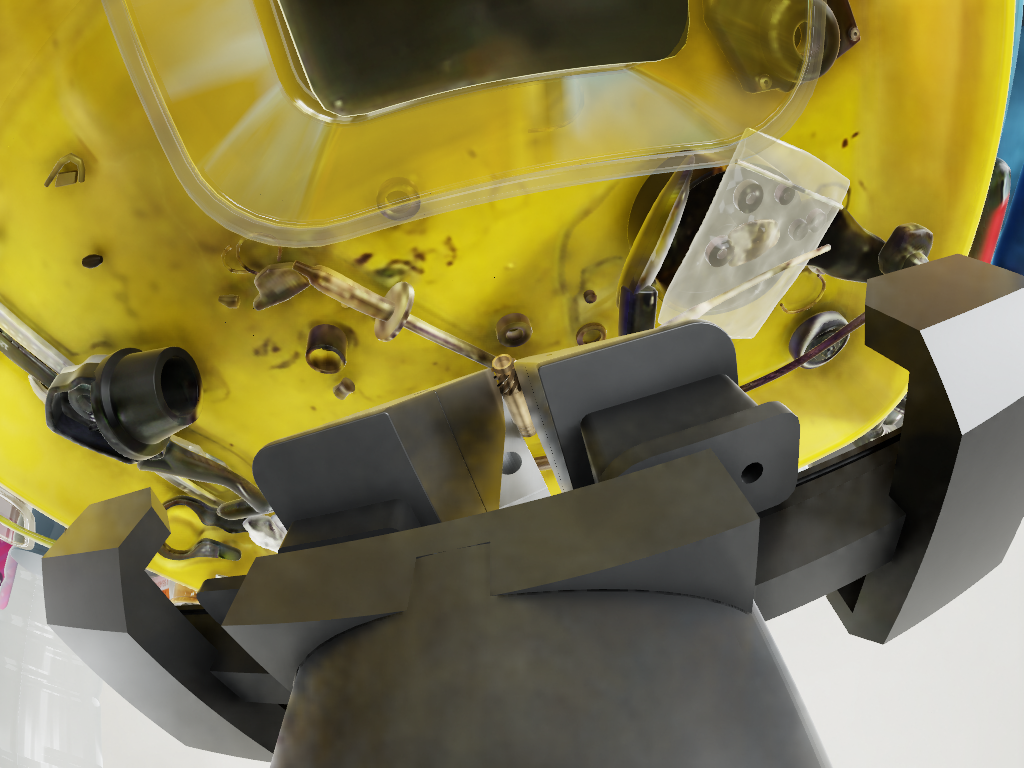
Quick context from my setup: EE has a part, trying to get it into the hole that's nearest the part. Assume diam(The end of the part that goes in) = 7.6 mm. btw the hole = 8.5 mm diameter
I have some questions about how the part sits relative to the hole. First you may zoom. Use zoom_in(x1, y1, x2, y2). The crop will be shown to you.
zoom_in(460, 360, 600, 500)
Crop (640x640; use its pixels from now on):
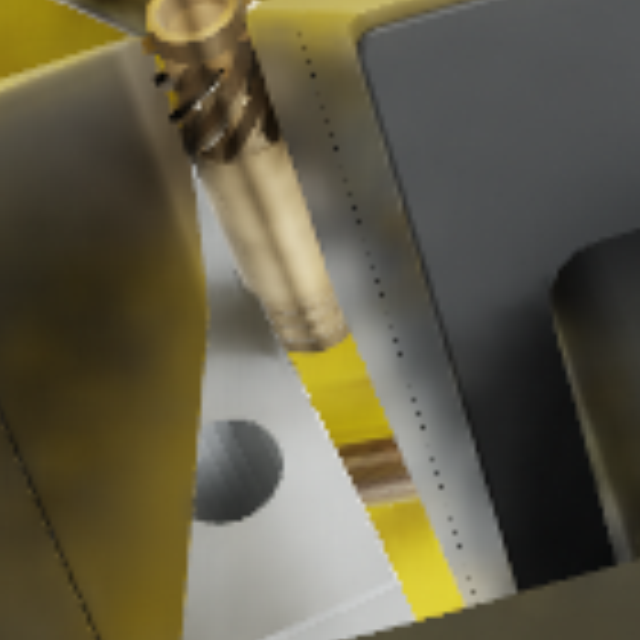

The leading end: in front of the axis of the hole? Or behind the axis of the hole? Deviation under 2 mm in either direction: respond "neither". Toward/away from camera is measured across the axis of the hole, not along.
Behind

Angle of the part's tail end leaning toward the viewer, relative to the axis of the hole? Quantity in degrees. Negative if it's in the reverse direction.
-4

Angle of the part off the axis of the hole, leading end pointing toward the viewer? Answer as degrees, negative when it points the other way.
4

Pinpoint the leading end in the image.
[313, 316]

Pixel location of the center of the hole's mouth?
[224, 470]

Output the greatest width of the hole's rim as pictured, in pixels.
121

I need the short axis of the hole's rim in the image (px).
101

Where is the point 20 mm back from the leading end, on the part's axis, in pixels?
[244, 141]

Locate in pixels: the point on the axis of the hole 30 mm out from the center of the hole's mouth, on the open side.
[105, 231]

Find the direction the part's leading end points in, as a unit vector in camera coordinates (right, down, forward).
[0.25, 0.65, 0.71]

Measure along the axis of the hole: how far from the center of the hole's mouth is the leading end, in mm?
1 mm

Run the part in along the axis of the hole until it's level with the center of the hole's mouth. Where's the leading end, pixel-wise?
[315, 321]
